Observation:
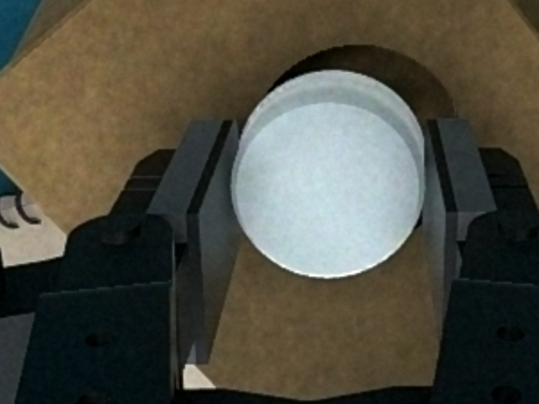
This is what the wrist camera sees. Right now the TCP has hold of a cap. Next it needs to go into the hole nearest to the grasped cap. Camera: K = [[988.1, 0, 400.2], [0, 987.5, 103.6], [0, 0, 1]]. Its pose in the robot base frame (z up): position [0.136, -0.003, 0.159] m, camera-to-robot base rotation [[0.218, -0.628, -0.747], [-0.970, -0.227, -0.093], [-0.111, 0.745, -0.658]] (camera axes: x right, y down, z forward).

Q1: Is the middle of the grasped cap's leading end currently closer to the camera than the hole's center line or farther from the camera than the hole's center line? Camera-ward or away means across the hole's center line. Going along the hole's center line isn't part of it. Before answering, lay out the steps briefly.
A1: Leading end at [333, 159], hole at [357, 147]
Gap along the axis ≈ 1.5 mm
Pushed straight in, it lands at [333, 156]
Its miss has a component of 7.8 px farther from the camera
Scale that way ≈ 5.65 px/mm
Offset = 7.8 / 5.65 = 1.4 mm
=> Farther
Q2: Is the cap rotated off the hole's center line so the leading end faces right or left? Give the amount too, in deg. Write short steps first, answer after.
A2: Leading end at [333, 159]
10 mm back along its center line: [331, 177]
If it were straight, that would be at [332, 178]
The difference has a component of 1.2 px left
At about 6.36 px/mm, that's 1.2 / 6.36 = 0.2 mm
Its rear end leans asin(0.2 / 10) = 1° that way, so its leading end points right
=> Right, 1°
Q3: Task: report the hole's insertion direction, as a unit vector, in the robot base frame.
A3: [-0.57, 0.02, -0.82]
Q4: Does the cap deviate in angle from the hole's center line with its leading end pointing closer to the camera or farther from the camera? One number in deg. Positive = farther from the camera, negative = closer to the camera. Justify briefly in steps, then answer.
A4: Leading end at [333, 159]
10 mm back along its center line: [331, 177]
If it were straight, that would be at [332, 178]
The difference has a component of 0.6 px closer to the camera
At about 6.01 px/mm, that's 0.6 / 6.01 = 0.1 mm
Its rear end leans asin(0.1 / 10) = 1° that way, so its leading end points farther from the camera
=> 1
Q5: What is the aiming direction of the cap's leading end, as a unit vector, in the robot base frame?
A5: [-0.58, 0.00, -0.82]
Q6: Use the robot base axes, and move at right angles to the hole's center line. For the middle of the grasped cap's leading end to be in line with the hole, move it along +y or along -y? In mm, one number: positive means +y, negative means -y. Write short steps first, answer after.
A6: Move right ≈ 4.1 mm, along [0.18, -0.97, -0.16]
Move farther from the camera ≈ -1.4 mm, along [-0.80, -0.24, 0.55]
y: 4.1 × -0.97 + -1.4 × -0.24 = -3.6 mm
=> -3.6
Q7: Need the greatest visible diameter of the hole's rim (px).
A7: 213 px
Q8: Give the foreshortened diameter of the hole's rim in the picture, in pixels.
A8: 200 px
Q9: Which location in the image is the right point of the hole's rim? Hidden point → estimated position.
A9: [463, 146]
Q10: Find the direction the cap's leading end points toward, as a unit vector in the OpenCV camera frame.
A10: [-0.04, -0.25, 0.97]
